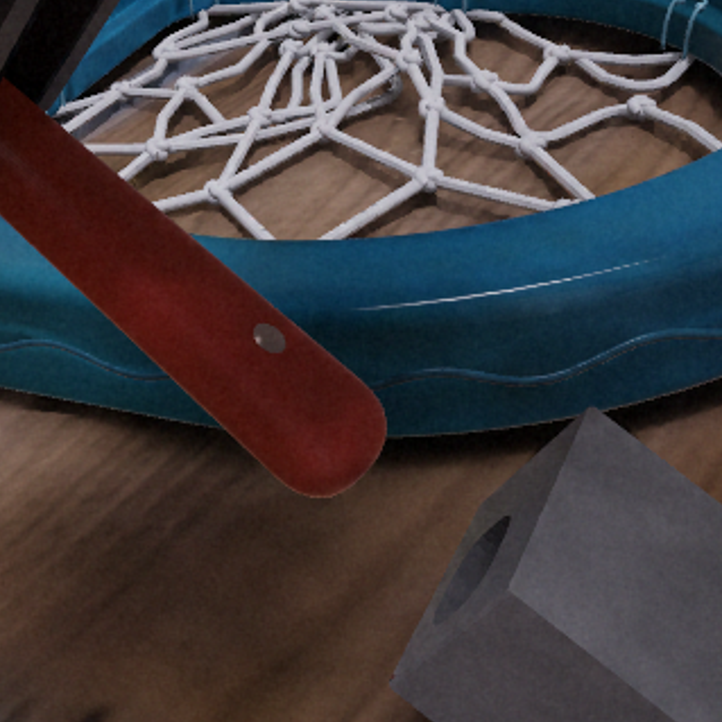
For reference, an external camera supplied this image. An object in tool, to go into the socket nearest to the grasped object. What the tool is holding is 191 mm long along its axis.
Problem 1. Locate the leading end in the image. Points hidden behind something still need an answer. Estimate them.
(366, 470)
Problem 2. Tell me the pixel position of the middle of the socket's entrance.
(471, 569)
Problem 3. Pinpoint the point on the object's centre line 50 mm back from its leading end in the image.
(51, 183)
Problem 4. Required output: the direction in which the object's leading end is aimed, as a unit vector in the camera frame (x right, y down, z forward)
[0.74, 0.68, -0.02]
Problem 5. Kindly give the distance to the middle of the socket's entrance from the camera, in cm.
14.2 cm
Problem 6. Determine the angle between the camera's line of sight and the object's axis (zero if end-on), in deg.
83°
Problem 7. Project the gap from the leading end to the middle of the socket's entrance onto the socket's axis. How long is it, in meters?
0.018 m
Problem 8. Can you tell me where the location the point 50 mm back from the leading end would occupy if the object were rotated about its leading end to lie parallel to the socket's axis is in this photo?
(35, 210)
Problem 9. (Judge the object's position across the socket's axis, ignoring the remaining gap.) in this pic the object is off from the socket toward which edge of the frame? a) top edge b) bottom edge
a
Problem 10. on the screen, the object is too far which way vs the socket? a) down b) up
b
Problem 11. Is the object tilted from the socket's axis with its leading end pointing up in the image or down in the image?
Down
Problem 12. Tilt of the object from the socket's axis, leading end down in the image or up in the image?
Down
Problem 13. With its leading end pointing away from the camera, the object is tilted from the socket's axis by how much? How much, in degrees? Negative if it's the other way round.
+2
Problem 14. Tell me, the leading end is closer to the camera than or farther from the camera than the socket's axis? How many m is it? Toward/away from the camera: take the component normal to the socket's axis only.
Closer, 0.005 m
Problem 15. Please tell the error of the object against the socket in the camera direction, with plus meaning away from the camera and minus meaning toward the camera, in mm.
-5 mm
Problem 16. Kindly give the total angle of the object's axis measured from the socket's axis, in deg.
5°
